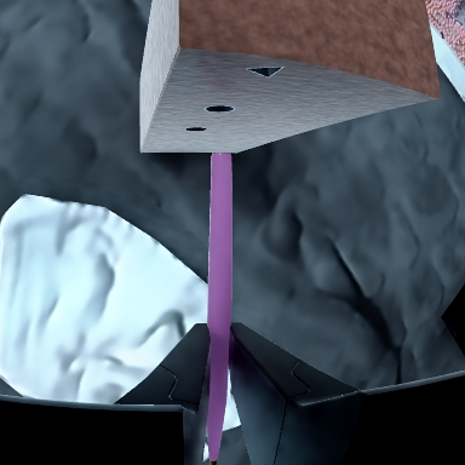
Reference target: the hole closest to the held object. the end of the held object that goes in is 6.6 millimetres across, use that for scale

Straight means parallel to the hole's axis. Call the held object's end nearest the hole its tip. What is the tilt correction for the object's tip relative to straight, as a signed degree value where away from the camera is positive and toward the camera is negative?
+6°

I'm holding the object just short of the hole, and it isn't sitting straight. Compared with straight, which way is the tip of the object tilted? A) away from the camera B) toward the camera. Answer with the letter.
B

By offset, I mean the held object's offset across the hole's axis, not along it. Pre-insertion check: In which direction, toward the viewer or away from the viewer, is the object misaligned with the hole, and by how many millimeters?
Away from the viewer, 3.3 mm
